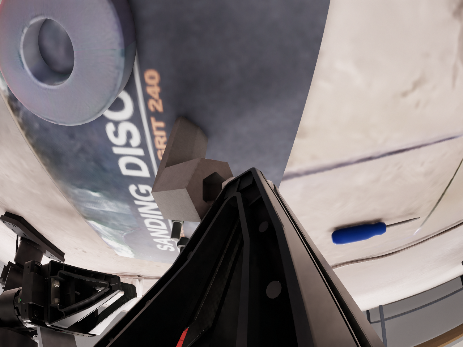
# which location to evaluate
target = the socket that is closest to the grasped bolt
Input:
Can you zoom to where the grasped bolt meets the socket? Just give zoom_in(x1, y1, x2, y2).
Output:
zoom_in(190, 140, 290, 240)
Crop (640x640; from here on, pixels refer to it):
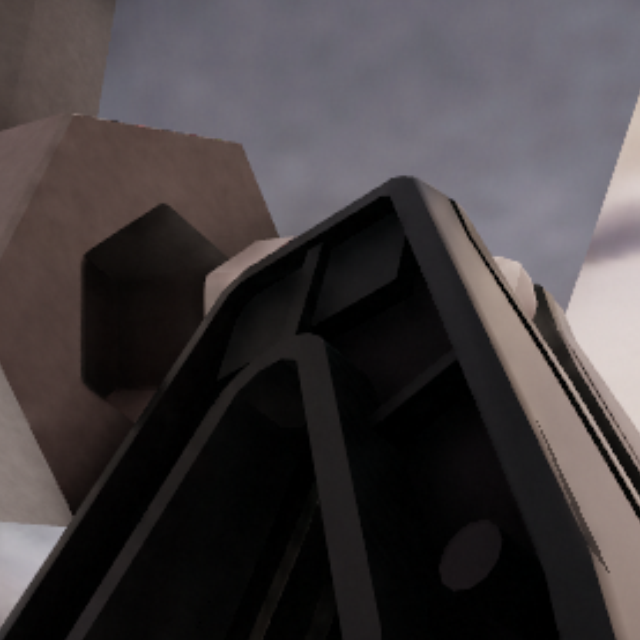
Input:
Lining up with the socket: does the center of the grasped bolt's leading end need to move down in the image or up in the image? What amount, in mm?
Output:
Up, 0.6 mm
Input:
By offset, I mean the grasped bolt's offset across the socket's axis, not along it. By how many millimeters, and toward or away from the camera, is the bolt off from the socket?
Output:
6.6 mm away from the camera.
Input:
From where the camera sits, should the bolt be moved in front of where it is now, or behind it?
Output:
in front
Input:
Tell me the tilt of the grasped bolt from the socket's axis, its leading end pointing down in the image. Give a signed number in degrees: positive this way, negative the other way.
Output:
-1
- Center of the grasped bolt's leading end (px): x=250, y=323
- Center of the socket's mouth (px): x=163, y=321
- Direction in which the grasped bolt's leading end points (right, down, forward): [-0.70, 0.10, 0.71]
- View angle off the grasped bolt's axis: 44°
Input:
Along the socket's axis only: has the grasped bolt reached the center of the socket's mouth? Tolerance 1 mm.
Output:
Yes
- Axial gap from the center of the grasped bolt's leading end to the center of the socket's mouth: 0.3 mm
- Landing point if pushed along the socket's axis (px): x=247, y=323
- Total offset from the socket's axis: 6.6 mm
